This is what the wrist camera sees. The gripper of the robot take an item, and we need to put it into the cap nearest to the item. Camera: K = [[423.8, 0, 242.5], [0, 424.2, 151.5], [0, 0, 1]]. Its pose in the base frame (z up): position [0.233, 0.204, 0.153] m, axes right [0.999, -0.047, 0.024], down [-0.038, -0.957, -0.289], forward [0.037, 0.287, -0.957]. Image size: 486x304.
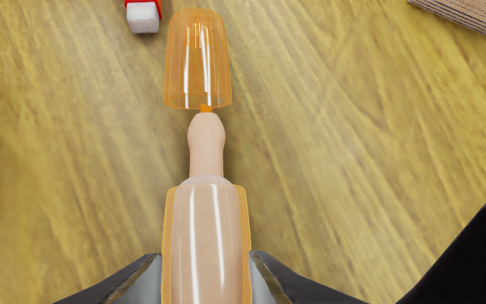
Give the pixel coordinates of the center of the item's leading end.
(206, 104)

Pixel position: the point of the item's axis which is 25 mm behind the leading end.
(206, 168)

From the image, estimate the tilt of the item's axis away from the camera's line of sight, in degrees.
57°

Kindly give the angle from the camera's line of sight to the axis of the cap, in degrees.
67°

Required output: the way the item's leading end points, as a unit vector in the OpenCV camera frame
[-0.04, -0.90, 0.44]

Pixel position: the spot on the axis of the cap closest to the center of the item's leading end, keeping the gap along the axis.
(197, 108)

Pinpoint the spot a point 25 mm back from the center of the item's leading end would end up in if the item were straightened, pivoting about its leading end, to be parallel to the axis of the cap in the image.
(207, 172)

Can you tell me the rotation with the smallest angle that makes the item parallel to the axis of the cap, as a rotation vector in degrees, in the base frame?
[10, 0, 0]

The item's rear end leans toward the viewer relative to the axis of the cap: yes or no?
Yes

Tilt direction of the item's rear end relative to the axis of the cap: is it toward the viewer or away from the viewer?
Toward

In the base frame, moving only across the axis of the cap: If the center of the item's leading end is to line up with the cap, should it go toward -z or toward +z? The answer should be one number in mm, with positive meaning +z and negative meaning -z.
-3.8

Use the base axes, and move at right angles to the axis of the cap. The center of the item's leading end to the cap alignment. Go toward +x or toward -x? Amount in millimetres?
-x, 3.2 mm

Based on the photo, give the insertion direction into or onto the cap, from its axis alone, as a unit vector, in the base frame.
[0.00, 1.00, 0.00]

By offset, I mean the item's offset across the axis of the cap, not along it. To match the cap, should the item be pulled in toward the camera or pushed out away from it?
Pushed out

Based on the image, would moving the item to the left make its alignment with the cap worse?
No

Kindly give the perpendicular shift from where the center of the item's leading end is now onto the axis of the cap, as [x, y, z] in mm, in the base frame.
[-3.2, 0.0, -3.8]

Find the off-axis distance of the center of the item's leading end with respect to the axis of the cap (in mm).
5.0 mm
